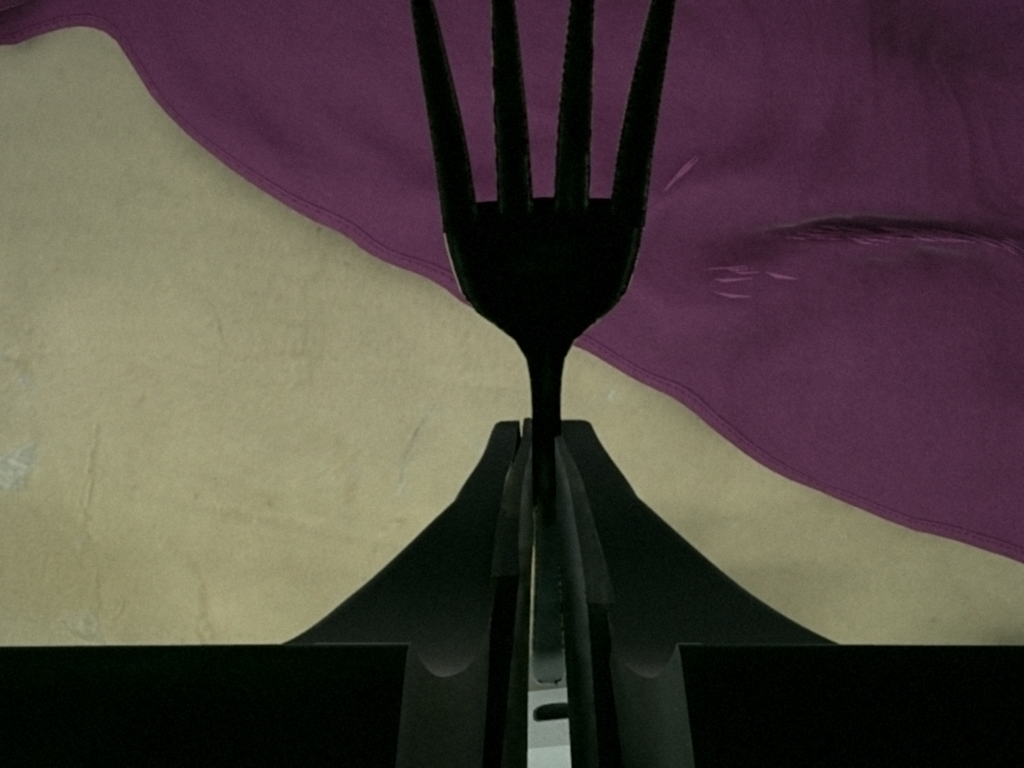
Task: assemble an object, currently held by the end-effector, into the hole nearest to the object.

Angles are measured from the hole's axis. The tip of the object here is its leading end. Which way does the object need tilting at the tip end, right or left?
Right

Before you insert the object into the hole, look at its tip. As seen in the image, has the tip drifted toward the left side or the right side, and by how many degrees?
The left side, 17 degrees

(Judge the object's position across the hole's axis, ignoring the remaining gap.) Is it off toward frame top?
Yes

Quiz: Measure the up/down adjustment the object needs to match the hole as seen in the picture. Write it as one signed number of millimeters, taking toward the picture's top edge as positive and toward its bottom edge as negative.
-3.2 mm

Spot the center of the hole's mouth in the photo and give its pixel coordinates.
[553, 711]

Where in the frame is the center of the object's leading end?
[548, 682]

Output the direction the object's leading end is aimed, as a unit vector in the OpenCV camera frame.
[0.03, 0.56, 0.83]

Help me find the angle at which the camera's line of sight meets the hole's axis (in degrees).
23 degrees

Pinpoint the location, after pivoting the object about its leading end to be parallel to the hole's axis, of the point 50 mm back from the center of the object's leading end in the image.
[481, 613]

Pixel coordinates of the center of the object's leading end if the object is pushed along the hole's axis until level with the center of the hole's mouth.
[563, 698]
